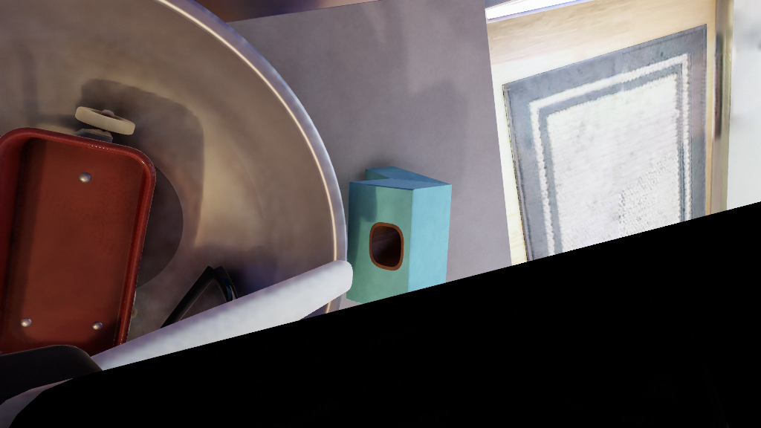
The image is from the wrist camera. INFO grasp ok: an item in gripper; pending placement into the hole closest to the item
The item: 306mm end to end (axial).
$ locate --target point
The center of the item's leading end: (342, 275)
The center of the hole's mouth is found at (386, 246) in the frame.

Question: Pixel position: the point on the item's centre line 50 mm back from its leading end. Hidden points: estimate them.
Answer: (260, 312)
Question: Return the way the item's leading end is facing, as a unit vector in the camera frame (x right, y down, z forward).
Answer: [0.33, -0.06, 0.94]
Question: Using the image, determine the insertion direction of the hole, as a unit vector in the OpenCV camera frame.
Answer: [0.59, -0.11, 0.80]
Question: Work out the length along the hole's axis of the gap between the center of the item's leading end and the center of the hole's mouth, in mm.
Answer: 30.5 mm
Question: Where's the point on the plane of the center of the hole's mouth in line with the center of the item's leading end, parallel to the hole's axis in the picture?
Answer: (391, 258)
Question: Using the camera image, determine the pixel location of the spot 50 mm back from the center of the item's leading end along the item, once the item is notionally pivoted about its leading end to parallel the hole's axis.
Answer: (218, 316)
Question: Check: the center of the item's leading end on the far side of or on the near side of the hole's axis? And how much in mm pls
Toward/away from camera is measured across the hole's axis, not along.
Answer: Near side, 0.7 mm
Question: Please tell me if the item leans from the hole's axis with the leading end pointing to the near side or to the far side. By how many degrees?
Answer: Far side, 17°
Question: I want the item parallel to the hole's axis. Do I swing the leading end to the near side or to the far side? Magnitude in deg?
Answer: Near side, 17°
